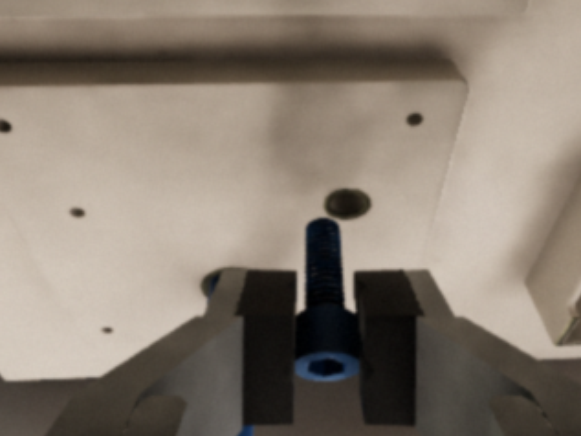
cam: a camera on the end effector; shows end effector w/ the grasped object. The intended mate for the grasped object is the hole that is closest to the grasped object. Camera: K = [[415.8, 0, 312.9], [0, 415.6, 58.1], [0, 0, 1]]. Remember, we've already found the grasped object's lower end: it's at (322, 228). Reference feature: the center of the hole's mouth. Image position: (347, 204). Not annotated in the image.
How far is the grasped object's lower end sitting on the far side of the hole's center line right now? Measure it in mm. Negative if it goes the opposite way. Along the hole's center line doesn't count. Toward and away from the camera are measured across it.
-4

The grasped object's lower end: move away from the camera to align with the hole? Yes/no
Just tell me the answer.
Yes

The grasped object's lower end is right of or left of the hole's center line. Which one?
Left

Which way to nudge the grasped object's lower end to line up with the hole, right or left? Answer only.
Right

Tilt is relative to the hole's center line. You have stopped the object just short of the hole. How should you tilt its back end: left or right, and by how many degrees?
Right, 1.8°

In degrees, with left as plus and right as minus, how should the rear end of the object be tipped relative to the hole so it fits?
-1.8°
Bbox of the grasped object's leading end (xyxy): [305, 217, 340, 238]
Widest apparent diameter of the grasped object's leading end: 35 px
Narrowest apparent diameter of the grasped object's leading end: 21 px
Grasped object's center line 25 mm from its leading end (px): (326, 348)
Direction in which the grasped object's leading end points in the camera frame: [-0.01, -0.56, 0.83]
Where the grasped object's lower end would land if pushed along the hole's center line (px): (320, 196)
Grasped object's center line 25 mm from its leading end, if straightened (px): (330, 347)
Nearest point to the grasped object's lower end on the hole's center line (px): (351, 237)
